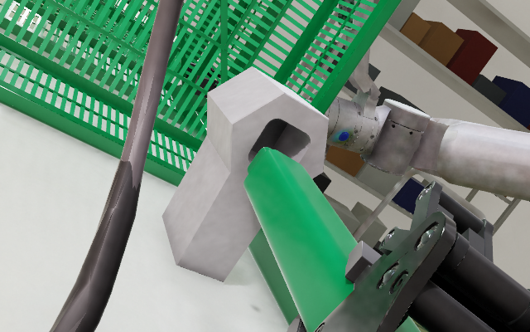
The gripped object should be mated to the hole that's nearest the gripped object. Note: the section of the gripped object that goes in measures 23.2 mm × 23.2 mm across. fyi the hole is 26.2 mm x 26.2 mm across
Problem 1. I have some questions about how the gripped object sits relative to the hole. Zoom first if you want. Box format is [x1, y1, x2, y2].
[180, 110, 360, 290]
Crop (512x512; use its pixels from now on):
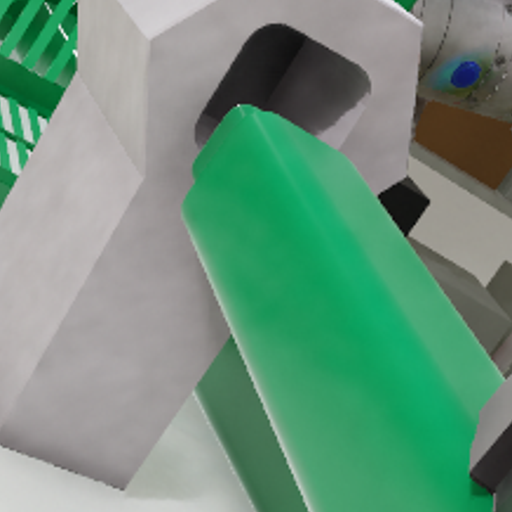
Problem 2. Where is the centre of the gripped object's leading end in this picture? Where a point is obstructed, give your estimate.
x=248, y=157
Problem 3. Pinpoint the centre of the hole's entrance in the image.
x=284, y=111
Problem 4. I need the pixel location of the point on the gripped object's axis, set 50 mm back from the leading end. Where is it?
x=332, y=307
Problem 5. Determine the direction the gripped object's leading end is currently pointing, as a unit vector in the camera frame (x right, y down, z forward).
[-0.23, -0.41, 0.88]
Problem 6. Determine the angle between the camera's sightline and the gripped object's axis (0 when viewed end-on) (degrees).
28 degrees
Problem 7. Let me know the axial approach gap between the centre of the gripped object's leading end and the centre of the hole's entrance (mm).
5.8 mm
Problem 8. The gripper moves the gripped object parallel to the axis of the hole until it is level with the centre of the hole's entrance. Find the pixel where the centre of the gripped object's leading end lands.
x=238, y=144
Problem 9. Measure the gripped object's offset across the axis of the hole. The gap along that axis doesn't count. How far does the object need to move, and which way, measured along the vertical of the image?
4.9 mm toward the top
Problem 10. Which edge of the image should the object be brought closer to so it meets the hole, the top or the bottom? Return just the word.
top
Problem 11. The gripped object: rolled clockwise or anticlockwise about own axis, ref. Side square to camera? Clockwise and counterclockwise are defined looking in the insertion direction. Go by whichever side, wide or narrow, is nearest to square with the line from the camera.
anticlockwise
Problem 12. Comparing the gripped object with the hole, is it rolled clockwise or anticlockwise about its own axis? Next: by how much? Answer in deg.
clockwise, 2 degrees
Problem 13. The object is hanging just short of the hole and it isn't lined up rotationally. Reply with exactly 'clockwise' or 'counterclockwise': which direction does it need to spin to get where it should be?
counterclockwise
